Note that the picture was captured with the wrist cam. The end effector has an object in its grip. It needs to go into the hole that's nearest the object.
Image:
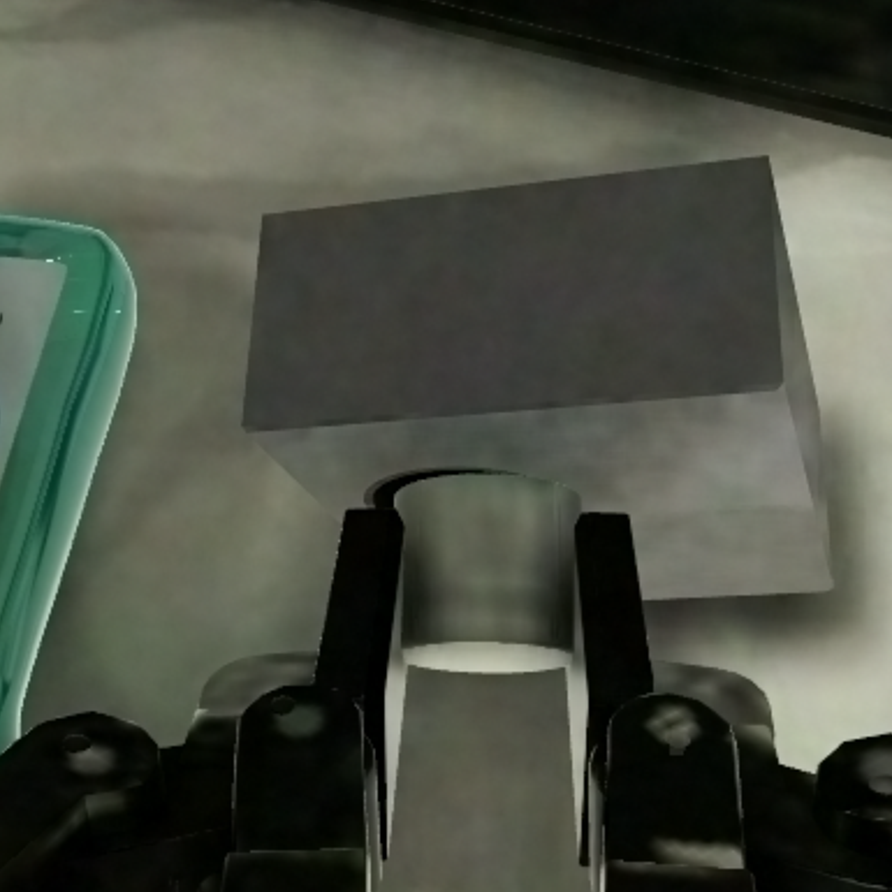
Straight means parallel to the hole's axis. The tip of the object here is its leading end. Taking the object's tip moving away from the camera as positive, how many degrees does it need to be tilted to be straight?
4°
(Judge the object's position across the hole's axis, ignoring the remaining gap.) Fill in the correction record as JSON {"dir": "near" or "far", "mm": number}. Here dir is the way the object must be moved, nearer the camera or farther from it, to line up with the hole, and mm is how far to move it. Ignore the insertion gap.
{"dir": "far", "mm": 16.4}
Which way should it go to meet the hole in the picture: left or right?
Left
